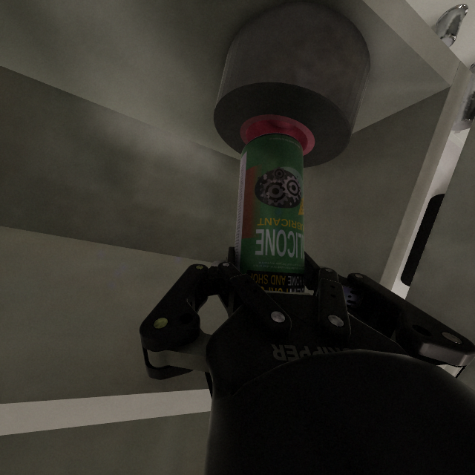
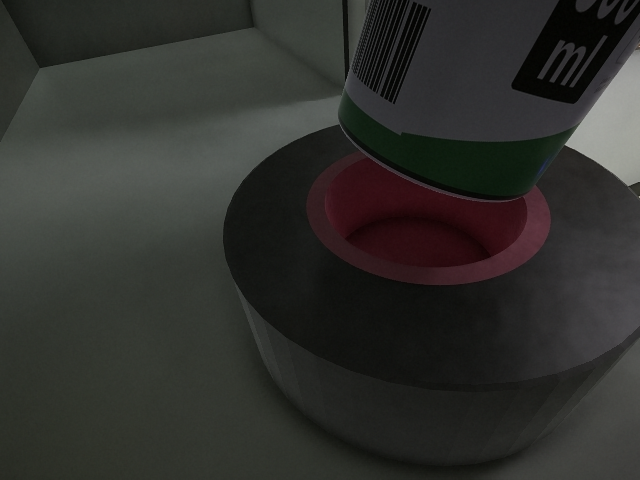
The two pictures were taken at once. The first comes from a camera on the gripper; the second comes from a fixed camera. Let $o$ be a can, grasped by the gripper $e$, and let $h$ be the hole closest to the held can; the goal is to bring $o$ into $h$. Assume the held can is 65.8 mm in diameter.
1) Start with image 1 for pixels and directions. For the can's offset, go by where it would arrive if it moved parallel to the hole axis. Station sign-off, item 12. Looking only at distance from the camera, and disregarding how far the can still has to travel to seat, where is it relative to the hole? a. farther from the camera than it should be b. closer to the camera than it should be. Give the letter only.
b
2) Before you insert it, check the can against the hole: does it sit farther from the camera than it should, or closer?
Closer
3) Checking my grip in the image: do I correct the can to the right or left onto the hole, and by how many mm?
Right, 0.8 mm
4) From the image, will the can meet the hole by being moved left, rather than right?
No
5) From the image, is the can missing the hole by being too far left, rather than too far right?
Yes
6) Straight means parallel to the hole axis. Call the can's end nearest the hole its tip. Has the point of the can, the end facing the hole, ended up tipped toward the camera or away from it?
Away from it
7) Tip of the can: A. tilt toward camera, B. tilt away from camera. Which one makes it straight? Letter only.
A
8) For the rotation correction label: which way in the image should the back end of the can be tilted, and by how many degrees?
Left, 12°
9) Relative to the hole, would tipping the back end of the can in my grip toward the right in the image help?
No
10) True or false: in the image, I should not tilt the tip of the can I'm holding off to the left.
True
